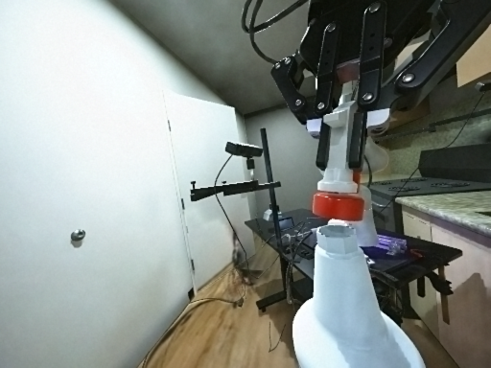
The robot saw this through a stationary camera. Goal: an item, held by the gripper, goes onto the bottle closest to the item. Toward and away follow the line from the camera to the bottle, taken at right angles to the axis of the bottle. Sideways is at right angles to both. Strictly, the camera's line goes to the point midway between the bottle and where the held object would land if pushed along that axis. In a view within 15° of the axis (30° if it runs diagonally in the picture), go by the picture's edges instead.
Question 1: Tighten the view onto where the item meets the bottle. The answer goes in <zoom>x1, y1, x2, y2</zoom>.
<zoom>230, 70, 410, 250</zoom>
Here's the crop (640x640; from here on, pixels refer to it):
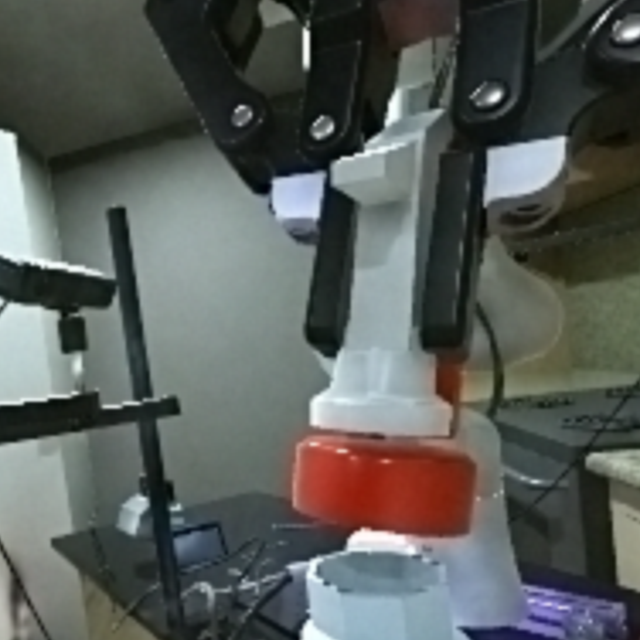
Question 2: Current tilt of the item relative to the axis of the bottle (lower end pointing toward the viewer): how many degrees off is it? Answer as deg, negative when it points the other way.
+6
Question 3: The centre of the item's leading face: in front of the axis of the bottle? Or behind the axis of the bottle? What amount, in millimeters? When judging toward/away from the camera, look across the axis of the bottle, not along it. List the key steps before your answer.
Lower end at [376, 515], bottle at [374, 570]
Gap along the axis ≈ 11.7 mm
Pushed straight on, it lands at [382, 568]
Its miss has a component of 2.0 px away from the viewer
Scale that way ≈ 1.76 px/mm
Offset = 2.0 / 1.76 = 1.1 mm
=> behind, 1.1 mm
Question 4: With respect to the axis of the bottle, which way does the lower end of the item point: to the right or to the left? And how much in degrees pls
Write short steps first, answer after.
Lower end at [376, 515]
50 mm back along its center line: [396, 277]
If it were straight, that would be at [349, 279]
The difference has a component of 48.3 px to the right
At about 5.56 px/mm, that's 48.3 / 5.56 = 8.7 mm
Its back end leans asin(8.7 / 50) = 10° that way, so its lower end points to the left
=> left, 10 deg
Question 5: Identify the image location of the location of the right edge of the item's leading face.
[470, 528]
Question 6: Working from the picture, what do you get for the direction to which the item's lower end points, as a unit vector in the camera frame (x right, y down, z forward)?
[-0.06, 1.00, 0.05]
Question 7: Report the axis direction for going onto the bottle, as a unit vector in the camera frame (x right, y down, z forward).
[0.15, 0.99, 0.06]
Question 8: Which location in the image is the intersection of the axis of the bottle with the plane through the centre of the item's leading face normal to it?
[368, 517]
